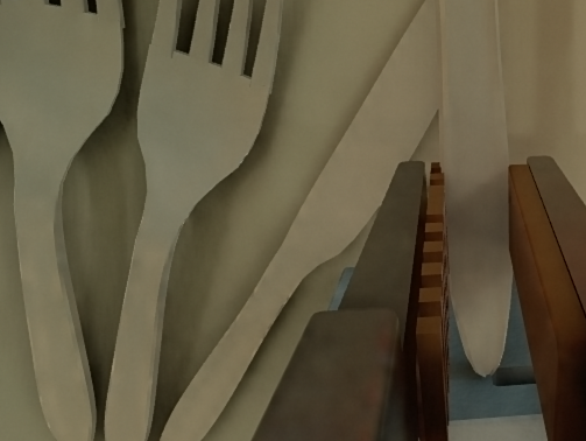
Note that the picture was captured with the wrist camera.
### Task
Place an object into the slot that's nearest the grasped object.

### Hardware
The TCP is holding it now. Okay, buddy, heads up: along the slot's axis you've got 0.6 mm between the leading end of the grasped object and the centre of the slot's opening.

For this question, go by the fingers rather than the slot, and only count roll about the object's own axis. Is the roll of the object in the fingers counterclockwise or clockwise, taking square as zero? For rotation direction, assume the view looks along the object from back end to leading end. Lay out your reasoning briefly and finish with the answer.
Across its leading end, its midline runs from (474, 375) to (497, 367)
Square in the fingers, that would run from (473, 372) to (498, 370)
So it's rolled about 19° counterclockwise
Answer: counterclockwise
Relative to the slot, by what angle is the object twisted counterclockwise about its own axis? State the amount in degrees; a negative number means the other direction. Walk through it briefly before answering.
Across its leading end, its midline runs from (474, 375) to (497, 367)
Matched to the slot, that would run from (473, 372) to (498, 370)
So it's rolled about 19° counterclockwise
Answer: 19
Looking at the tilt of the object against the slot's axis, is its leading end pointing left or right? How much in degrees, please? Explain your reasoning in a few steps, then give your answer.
Leading end at (485, 371)
50 mm back along its center line: (470, 88)
If it were straight, that would be at (473, 89)
The difference has a component of 3.5 px left
At about 7.06 px/mm, that's 3.5 / 7.06 = 0.5 mm
Its back end leans asin(0.5 / 50) = 1° that way, so its leading end points right
Answer: right, 1°
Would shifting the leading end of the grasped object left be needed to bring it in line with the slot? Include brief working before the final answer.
Leading end at (485, 371), slot at (527, 374)
Gap along the axis ≈ 0.6 mm
Pushed straight in, it lands at (485, 373)
Its miss has a component of 41.4 px left
Scale that way ≈ 5.67 px/mm
Offset = 41.4 / 5.67 = 7.3 mm
Answer: no
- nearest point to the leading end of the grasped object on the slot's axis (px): (527, 372)
